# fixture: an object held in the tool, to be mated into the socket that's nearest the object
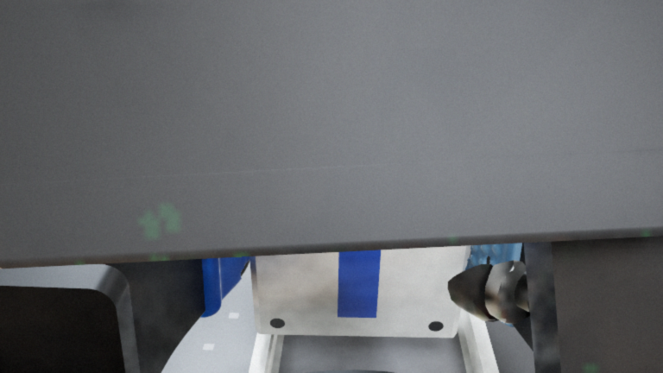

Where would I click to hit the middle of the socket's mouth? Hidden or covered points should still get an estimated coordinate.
(372, 326)
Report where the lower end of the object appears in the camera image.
(355, 268)
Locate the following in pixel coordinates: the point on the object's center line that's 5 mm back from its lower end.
(355, 255)
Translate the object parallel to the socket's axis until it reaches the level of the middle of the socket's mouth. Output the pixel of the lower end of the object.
(353, 302)
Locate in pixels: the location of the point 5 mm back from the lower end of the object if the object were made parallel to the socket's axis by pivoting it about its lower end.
(355, 252)
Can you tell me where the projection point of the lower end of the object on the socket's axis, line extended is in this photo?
(374, 291)
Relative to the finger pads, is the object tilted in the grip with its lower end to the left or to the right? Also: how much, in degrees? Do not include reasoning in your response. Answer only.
0 degrees
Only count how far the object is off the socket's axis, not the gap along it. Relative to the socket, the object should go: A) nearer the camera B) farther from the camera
A
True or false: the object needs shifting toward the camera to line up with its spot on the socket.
True
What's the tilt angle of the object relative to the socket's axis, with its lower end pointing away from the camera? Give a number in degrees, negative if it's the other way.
15
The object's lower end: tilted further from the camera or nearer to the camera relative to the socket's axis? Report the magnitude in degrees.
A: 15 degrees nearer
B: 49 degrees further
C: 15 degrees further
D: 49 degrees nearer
C
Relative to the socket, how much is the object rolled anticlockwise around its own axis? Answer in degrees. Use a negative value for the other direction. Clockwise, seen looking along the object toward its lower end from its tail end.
1
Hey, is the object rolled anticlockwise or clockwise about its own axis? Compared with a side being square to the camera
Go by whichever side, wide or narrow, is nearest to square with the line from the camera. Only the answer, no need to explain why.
Anticlockwise
